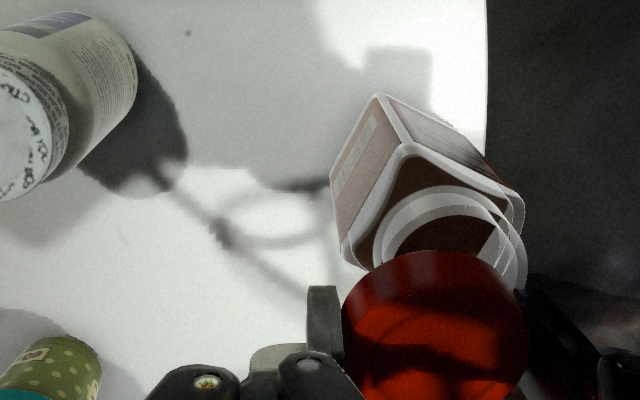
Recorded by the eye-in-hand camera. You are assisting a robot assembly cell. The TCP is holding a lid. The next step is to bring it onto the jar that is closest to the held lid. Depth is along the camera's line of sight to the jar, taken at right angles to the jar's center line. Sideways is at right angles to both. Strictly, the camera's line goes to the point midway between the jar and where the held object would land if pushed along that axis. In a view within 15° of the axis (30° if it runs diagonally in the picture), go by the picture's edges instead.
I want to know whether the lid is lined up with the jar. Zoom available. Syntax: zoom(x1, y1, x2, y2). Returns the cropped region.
zoom(250, 30, 620, 400)
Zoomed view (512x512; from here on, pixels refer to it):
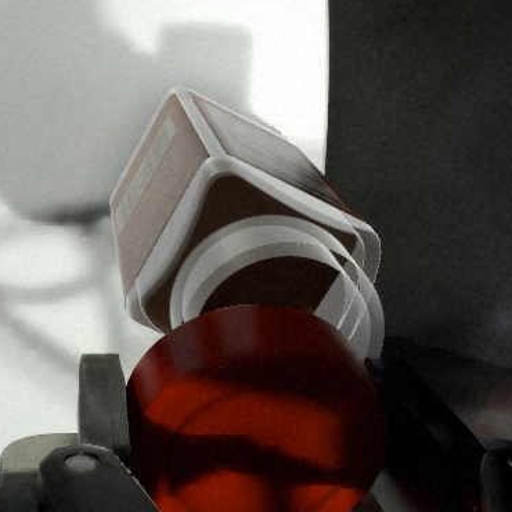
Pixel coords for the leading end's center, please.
[244, 405]
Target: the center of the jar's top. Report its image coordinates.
[281, 339]
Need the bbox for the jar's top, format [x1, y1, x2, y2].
[179, 242, 384, 429]
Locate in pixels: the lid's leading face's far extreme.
[281, 486]
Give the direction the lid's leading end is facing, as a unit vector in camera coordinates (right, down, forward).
[-0.03, -0.50, 0.86]
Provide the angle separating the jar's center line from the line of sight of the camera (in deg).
30°
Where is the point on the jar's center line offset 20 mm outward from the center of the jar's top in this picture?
[308, 395]
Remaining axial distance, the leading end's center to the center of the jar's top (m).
0.0078 m
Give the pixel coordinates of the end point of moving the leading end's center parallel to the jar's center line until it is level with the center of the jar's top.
[237, 383]
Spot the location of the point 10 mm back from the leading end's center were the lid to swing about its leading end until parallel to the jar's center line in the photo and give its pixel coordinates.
[255, 435]
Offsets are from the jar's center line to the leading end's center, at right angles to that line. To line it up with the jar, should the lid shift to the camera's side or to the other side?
the camera's side
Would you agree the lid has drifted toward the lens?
No
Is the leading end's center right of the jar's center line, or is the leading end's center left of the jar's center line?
Left
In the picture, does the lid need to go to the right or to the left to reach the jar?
It needs to go to the right.
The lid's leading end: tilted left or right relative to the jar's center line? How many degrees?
Right, 4°
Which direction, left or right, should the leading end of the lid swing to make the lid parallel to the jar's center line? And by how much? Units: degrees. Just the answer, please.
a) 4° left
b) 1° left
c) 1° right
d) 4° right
a
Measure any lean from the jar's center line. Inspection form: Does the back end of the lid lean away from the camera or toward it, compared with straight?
The back end leans 9° away from the camera.
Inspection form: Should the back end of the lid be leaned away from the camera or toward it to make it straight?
The back end should be leaned 9° toward the camera.
